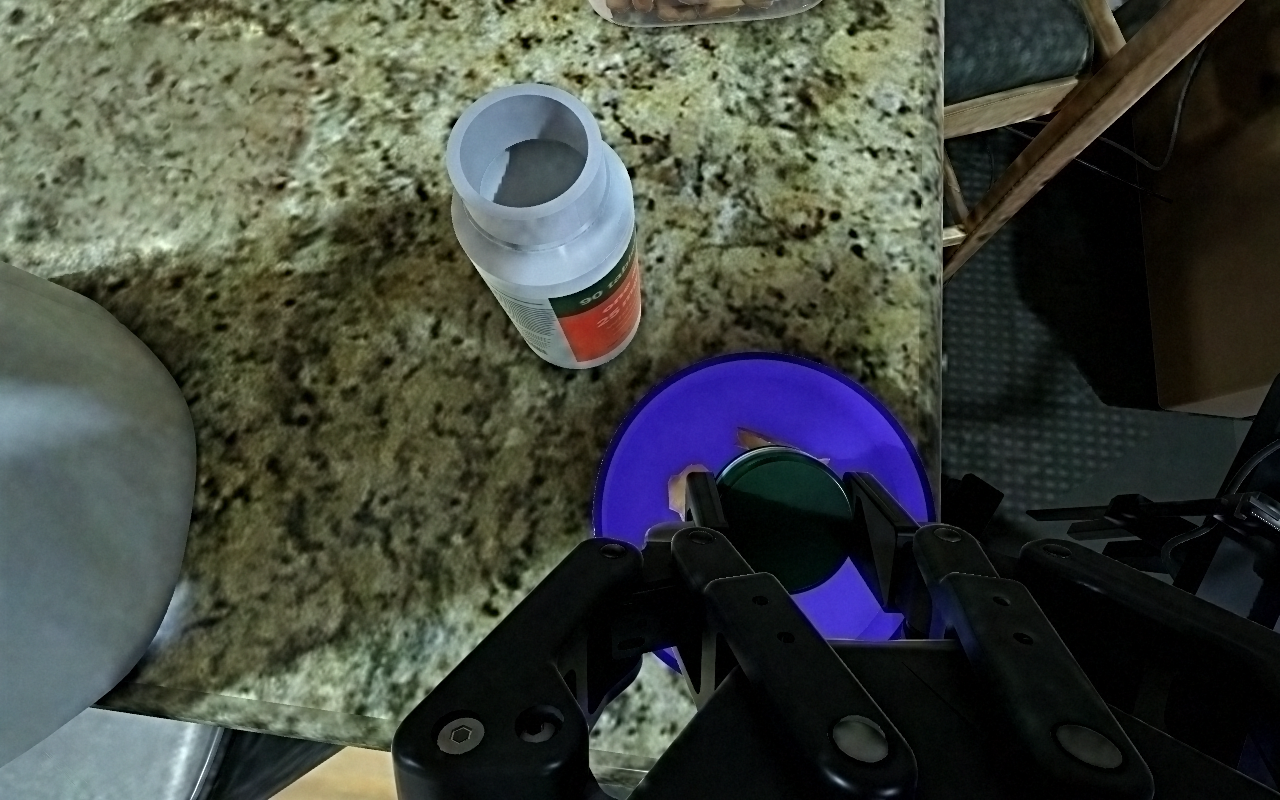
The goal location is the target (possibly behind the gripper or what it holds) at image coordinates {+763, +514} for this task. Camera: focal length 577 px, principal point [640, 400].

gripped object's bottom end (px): [773, 512]
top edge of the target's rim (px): [755, 358]
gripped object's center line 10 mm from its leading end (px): [780, 521]
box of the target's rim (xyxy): [602, 359, 928, 689]
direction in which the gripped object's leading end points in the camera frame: [0.02, -0.07, 1.00]
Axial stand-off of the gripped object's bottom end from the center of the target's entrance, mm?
Unclear when looking along the axis: roughly 22 to 43 mm. A side view would help.
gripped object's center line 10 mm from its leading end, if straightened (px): [780, 510]
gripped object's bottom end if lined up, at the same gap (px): [779, 510]
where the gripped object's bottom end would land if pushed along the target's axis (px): [757, 515]
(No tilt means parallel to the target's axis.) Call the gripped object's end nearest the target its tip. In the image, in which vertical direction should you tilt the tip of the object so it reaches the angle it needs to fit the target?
Down
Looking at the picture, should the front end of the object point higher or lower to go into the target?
lower
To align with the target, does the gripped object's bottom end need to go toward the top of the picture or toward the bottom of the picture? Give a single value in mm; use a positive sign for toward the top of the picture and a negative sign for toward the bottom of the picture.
+0.4
